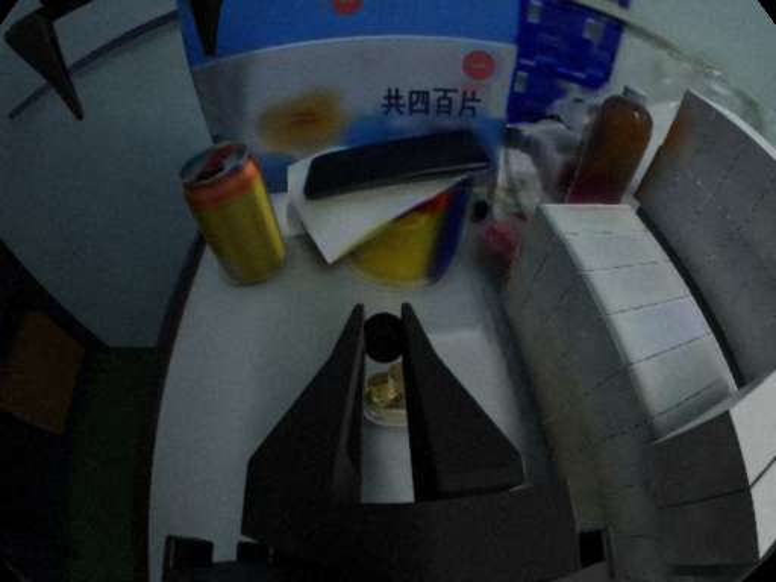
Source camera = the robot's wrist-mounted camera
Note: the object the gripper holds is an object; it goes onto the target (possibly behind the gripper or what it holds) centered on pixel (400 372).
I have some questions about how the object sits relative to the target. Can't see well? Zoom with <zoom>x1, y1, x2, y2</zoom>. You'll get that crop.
<zoom>320, 270, 480, 430</zoom>
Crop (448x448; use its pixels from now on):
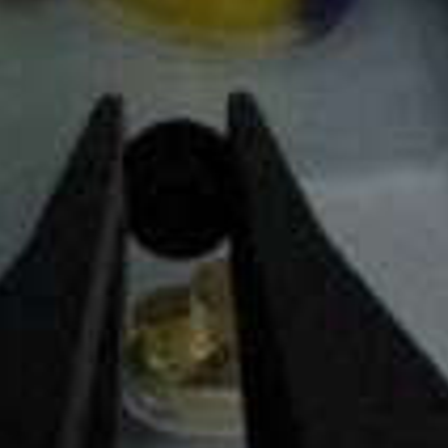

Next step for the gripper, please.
Swing the object's upper end 12.4° toward the viewer, pivoting on its lower end. Move the object 6.9 mm to the right and 2.2 mm away from the viewer. Then push it straight on.
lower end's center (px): (180, 220)
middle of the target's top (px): (225, 285)
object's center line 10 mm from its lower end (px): (179, 174)
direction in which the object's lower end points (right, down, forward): [0.01, 0.75, 0.66]
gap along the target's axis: 30.3 mm
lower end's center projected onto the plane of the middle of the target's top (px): (185, 297)
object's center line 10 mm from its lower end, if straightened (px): (178, 187)
